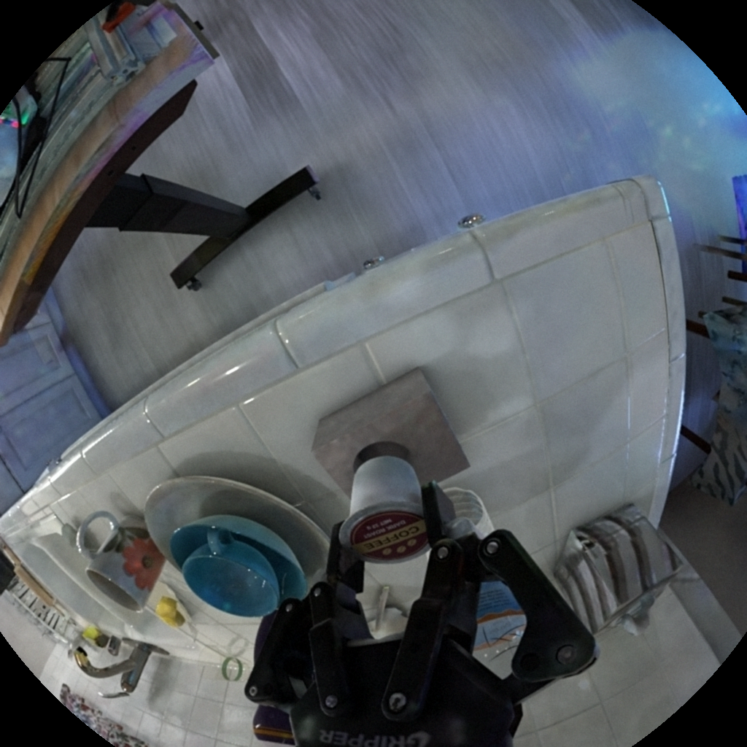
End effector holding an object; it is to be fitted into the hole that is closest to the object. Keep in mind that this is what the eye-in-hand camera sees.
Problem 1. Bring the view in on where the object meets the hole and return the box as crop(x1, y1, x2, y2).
crop(280, 380, 470, 570)
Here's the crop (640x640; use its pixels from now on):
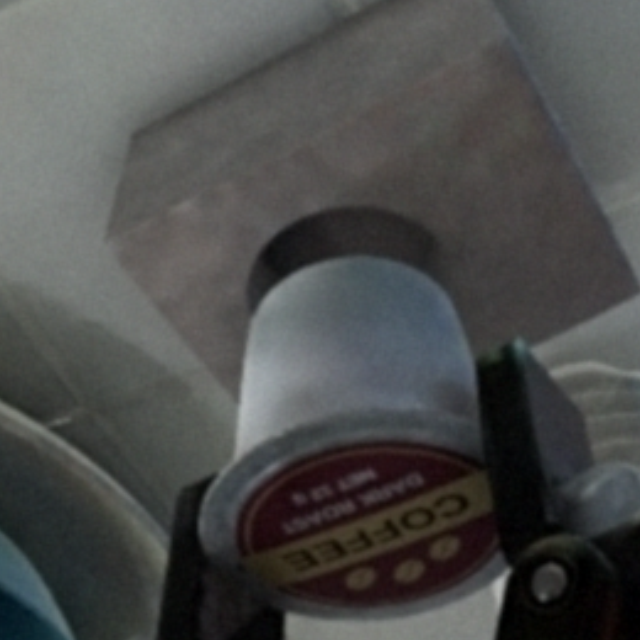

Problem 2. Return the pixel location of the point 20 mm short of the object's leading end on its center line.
(361, 412)

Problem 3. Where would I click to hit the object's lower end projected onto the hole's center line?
(357, 358)

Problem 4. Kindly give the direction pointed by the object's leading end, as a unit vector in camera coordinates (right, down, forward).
[-0.04, -0.37, 0.93]

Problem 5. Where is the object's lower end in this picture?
(353, 334)

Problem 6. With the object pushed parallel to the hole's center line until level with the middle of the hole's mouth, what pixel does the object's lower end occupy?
(347, 269)

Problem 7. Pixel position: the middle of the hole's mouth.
(351, 293)

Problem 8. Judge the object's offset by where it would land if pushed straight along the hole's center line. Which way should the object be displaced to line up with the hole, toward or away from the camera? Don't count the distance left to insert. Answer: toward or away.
away

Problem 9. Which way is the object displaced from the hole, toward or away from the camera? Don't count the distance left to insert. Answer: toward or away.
toward

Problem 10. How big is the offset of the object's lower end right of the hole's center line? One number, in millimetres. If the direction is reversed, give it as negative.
0

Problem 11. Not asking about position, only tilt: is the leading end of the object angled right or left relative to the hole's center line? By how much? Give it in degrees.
0.6 degrees left

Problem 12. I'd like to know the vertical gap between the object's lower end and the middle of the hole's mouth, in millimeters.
20

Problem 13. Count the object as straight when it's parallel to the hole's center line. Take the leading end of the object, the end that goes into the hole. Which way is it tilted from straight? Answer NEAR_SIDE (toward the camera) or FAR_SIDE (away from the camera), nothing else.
NEAR_SIDE

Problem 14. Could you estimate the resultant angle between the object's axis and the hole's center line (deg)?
1.8
